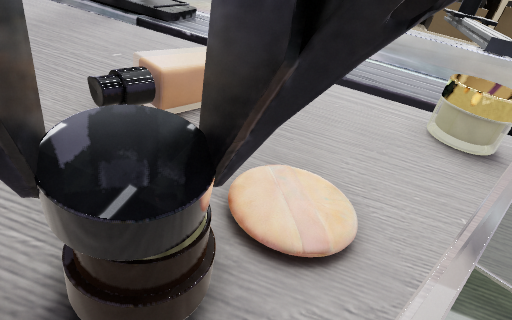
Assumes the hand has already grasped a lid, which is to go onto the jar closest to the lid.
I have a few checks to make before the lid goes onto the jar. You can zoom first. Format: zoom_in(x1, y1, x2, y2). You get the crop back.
zoom_in(0, 50, 270, 320)
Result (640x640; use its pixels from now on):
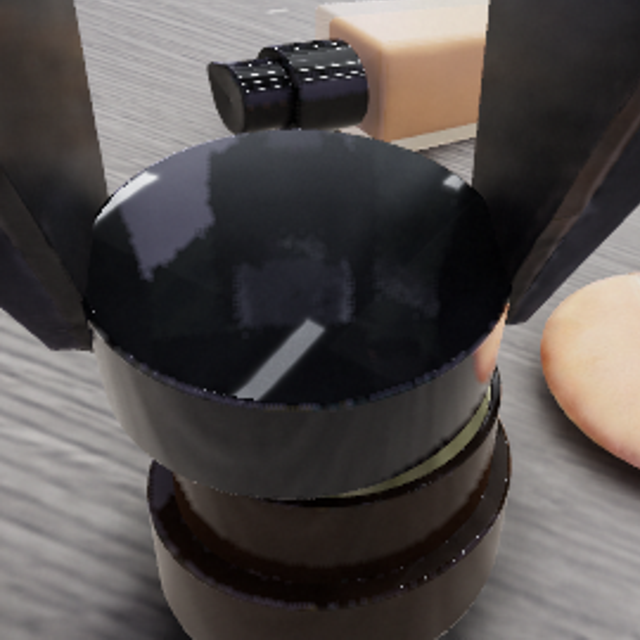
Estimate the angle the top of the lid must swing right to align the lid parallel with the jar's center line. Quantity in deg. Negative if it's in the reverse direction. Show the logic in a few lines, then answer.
Lower end at (314, 337)
10 mm back along its center line: (314, 280)
If it were straight, that would be at (314, 271)
The difference has a component of 0.1 px right
At about 9.13 px/mm, that's 0.1 / 9.13 = 0.0 mm
Its top leans asin(0.0 / 10) = 0° that way
Final answer: 0
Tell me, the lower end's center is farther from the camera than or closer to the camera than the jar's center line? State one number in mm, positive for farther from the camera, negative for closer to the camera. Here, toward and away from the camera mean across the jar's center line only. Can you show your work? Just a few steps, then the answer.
Lower end at (314, 337), jar at (343, 379)
Gap along the axis ≈ 4.6 mm
Pushed straight on, it lands at (314, 366)
Its miss has a component of 13.9 px farther from the camera
Scale that way ≈ 5.3 px/mm
Offset = 13.9 / 5.3 = 2.6 mm
Final answer: 2.6
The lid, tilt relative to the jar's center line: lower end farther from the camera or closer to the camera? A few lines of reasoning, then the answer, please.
If it were straight, the lid would be seen about 51° from end-on
It's seen about 42° from end-on
Its top leans 51 - 42 = 9° closer to the camera, so its lower end points farther from the camera
Final answer: Farther
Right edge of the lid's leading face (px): (494, 334)
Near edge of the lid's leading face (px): (309, 499)
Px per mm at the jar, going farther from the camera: 5.4
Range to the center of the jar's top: 10.7 cm
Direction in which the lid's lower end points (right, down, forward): [-0.23, 0.73, 0.65]
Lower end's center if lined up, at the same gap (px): (343, 350)
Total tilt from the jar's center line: 9°
